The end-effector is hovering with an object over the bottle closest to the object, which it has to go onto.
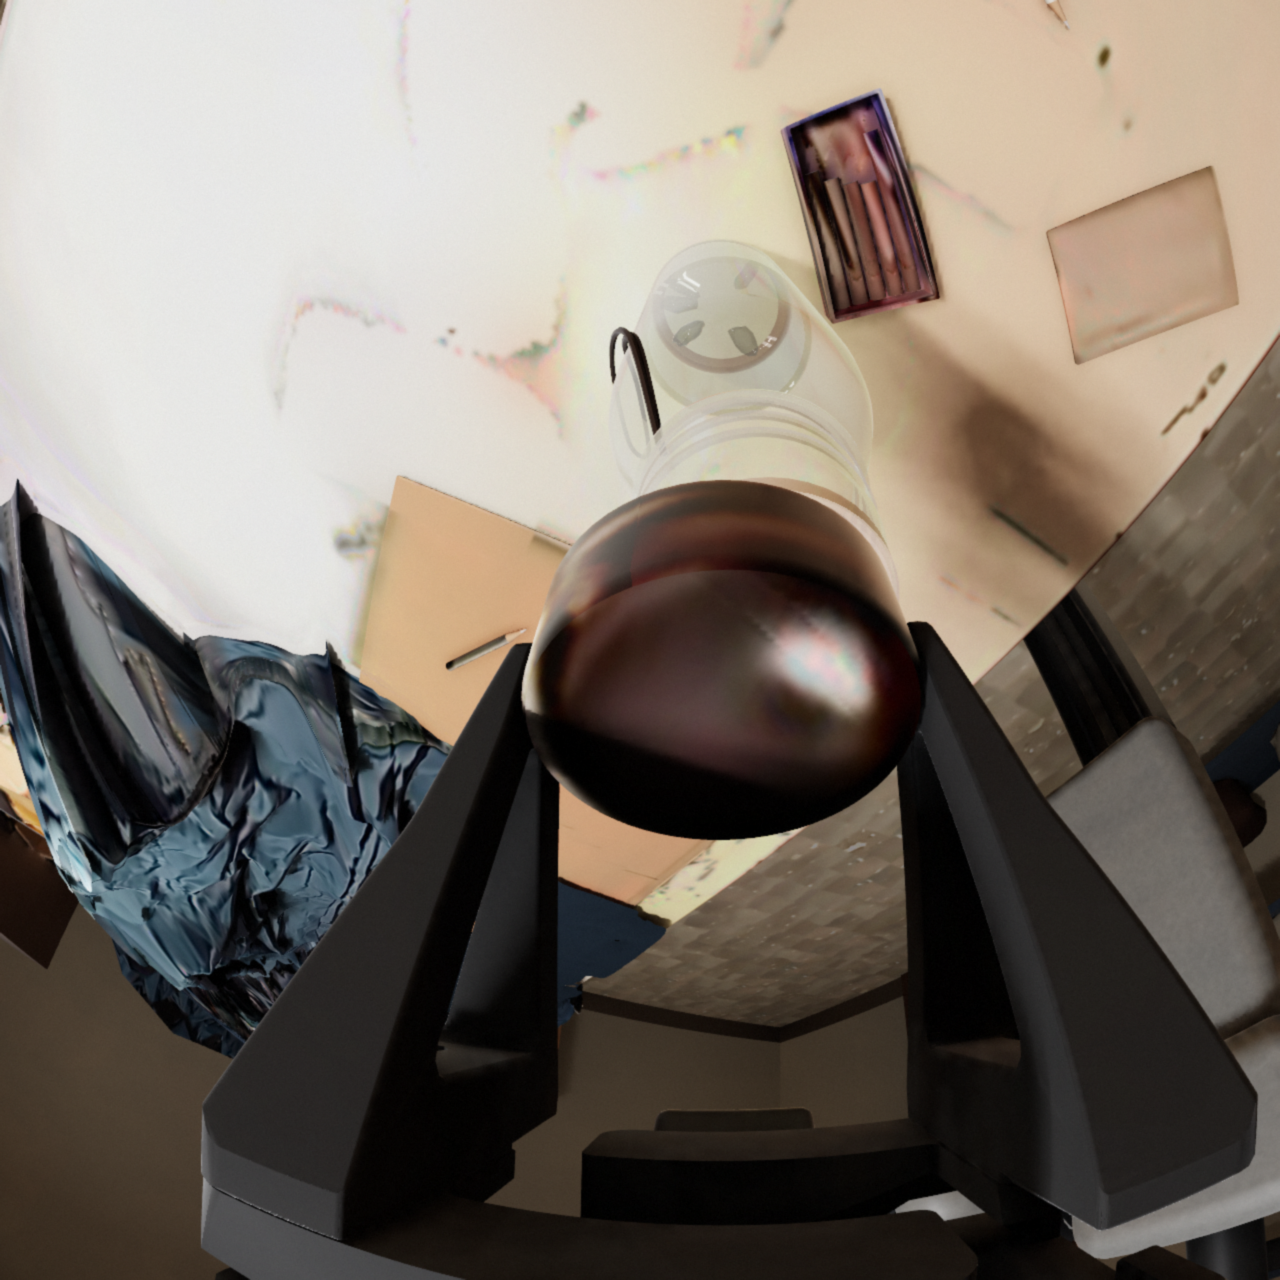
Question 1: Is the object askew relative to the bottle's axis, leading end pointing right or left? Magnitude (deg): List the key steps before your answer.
Leading end at [720, 636]
20 mm back along its center line: [723, 735]
If it were straight, that would be at [722, 735]
The difference has a component of 1.8 px right
At about 7.66 px/mm, that's 1.8 / 7.66 = 0.2 mm
Its rear end leans asin(0.2 / 20) = 1° that way, so its leading end points left
=> 1° left

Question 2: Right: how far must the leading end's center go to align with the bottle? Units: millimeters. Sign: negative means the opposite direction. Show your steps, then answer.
Leading end at [720, 636], bottle at [765, 614]
Gap along the axis ≈ 9.7 mm
Pushed straight on, it lands at [719, 597]
Its miss has a component of 44.7 px left
Scale that way ≈ 6.0 px/mm
Offset = 44.7 / 6.0 = 7.4 mm
=> +7.4

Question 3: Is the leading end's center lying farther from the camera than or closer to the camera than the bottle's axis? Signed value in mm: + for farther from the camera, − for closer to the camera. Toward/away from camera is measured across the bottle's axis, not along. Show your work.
Leading end at [720, 636], bottle at [765, 614]
Gap along the axis ≈ 9.7 mm
Pushed straight on, it lands at [719, 597]
Its miss has a component of 19.3 px closer to the camera
Scale that way ≈ 4.76 px/mm
Offset = 19.3 / 4.76 = 4.1 mm
=> -4.1
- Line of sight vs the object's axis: 40°
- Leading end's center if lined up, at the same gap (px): [769, 652]
